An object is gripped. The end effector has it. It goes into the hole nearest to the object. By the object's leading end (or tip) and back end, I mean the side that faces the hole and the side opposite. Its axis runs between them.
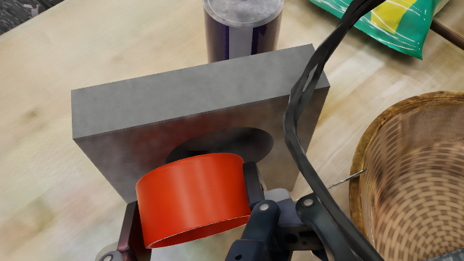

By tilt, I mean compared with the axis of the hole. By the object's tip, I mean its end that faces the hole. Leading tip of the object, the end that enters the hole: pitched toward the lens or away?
Toward the lens

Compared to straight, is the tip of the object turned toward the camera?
Yes

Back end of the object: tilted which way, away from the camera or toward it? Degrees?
Away from the camera, 9°

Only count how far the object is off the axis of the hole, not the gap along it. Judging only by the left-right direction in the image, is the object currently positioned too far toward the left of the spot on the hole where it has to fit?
Yes

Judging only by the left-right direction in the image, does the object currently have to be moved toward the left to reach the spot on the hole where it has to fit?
No

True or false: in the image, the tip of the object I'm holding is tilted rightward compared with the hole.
False

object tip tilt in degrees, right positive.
-3
